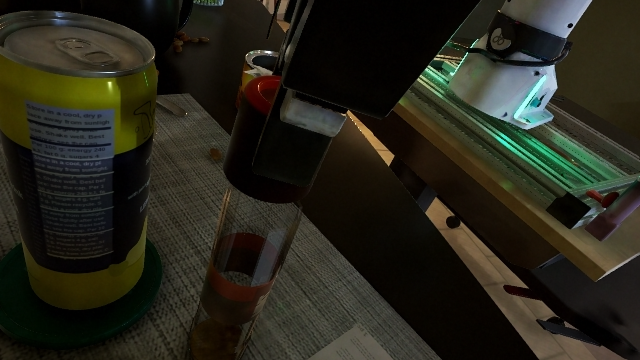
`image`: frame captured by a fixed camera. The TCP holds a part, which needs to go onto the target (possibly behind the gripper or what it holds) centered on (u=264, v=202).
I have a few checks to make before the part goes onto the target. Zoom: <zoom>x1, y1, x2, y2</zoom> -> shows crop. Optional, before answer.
<zoom>200, 110, 360, 270</zoom>
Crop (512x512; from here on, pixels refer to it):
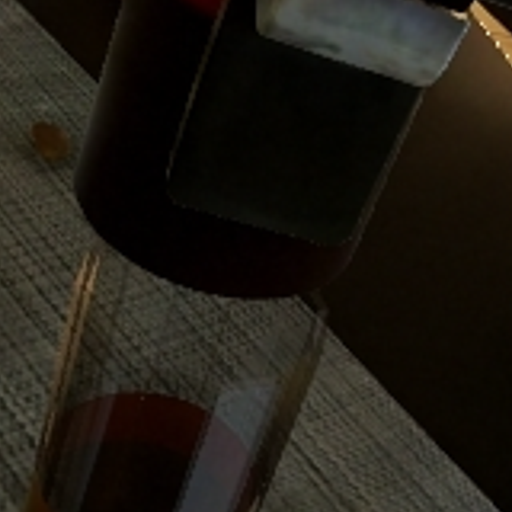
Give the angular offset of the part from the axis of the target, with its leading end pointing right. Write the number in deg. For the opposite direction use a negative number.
-1.0
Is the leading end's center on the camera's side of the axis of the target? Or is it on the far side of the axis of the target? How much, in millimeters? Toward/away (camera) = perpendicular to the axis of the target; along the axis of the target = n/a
Far side, 13 mm
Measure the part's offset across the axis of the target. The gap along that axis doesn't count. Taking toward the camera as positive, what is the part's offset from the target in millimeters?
-13 mm
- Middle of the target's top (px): (205, 296)
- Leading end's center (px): (218, 204)
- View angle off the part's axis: 54.4 deg
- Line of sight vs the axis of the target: 49.6 deg
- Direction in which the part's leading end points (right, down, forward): [-0.33, 0.76, 0.56]
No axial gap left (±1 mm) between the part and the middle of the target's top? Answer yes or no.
No
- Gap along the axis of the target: 5 mm
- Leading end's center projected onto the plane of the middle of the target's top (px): (209, 233)
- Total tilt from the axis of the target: 1.1 deg
